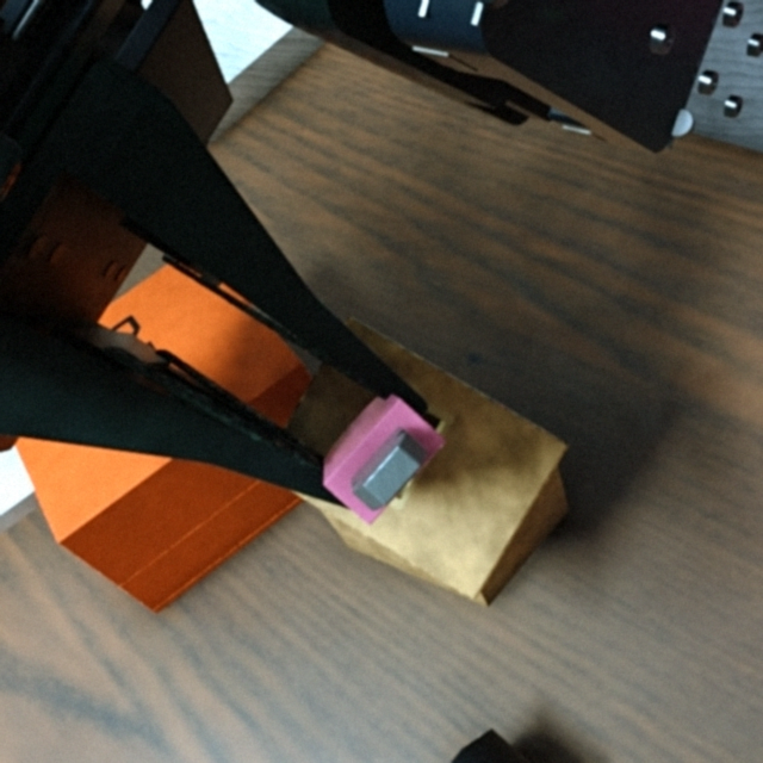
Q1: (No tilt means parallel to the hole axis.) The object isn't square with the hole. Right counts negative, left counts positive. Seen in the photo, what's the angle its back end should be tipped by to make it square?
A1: 7°
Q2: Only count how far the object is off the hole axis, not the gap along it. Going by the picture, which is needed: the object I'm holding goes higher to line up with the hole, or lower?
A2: lower
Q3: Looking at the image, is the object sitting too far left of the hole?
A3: Yes
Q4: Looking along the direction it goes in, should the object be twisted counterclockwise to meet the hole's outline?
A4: Yes.
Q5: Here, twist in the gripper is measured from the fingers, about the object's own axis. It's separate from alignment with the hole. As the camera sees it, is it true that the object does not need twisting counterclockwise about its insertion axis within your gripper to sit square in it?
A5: No
